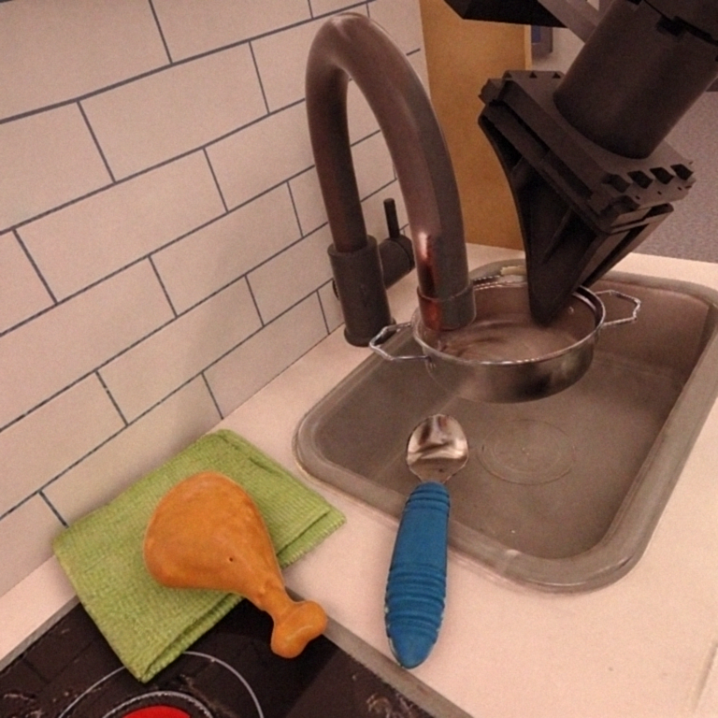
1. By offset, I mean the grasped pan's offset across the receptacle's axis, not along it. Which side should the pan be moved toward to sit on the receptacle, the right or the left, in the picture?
right

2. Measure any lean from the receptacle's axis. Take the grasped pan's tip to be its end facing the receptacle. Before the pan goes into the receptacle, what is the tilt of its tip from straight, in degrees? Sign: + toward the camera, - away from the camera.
+4.6°
